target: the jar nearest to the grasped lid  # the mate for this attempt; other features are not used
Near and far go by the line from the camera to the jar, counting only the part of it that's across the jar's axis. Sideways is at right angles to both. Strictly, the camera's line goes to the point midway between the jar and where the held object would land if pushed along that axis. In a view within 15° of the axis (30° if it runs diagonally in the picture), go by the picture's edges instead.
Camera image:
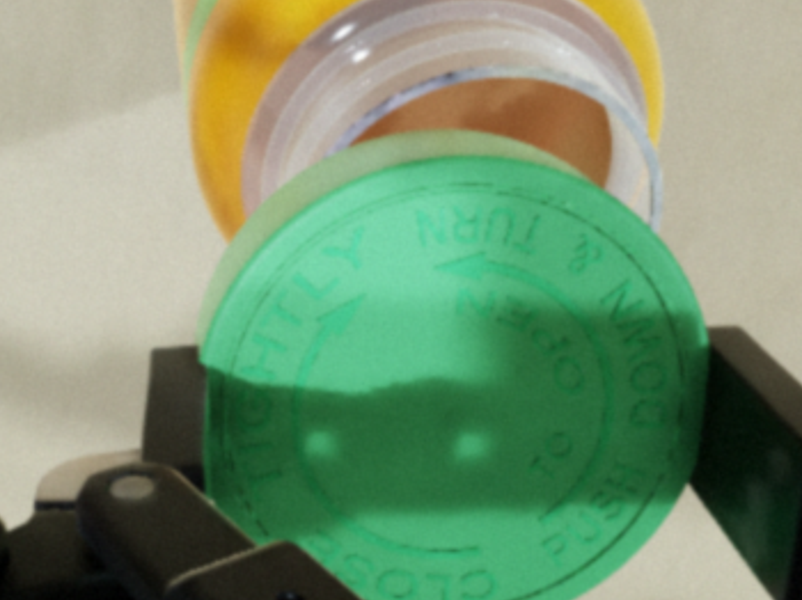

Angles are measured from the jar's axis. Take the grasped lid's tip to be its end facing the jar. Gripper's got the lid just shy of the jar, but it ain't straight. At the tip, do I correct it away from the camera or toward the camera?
Toward
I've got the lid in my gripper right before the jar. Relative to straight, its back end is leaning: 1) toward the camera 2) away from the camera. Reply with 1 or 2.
1
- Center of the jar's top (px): (476,241)
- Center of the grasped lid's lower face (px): (428,364)
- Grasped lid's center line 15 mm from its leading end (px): (448,403)
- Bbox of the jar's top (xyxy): [290, 68, 663, 380]
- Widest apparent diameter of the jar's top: 385 px
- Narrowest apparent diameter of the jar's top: 300 px
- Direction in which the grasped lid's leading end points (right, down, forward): [-0.02, -0.32, 0.95]
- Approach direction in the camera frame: [-0.08, -0.62, 0.78]
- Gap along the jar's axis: 25.4 mm
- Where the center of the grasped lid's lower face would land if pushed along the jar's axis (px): (397,265)
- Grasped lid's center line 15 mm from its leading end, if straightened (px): (451,434)
